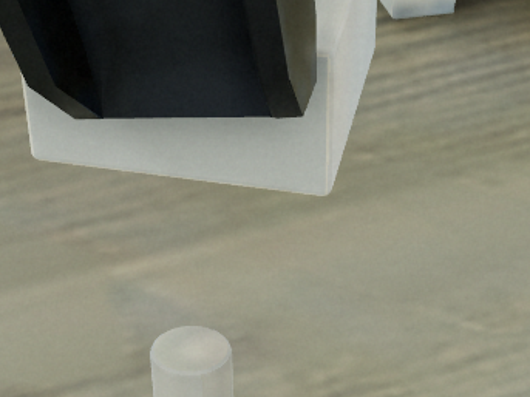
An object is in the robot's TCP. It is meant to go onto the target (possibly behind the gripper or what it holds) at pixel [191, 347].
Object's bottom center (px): (213, 103)
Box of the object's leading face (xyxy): [29, 19, 375, 200]
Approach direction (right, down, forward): [-0.07, 0.71, 0.70]
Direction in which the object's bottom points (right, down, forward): [-0.07, 0.71, 0.70]
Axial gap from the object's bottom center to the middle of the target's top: 28.8 mm
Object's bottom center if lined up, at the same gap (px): (178, 120)
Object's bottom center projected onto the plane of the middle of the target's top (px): (222, 329)
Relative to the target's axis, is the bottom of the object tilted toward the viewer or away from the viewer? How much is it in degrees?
0 degrees
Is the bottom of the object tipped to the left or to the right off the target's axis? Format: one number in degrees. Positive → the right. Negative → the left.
0
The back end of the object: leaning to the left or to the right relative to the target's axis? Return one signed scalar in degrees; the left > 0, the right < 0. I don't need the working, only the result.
0
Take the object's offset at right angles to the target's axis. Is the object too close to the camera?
No.
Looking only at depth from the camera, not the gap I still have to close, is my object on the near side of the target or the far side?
It's on the far side.
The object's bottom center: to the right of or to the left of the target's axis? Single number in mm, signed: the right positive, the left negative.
3.6
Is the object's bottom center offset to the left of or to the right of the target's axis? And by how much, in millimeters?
3.6 mm right
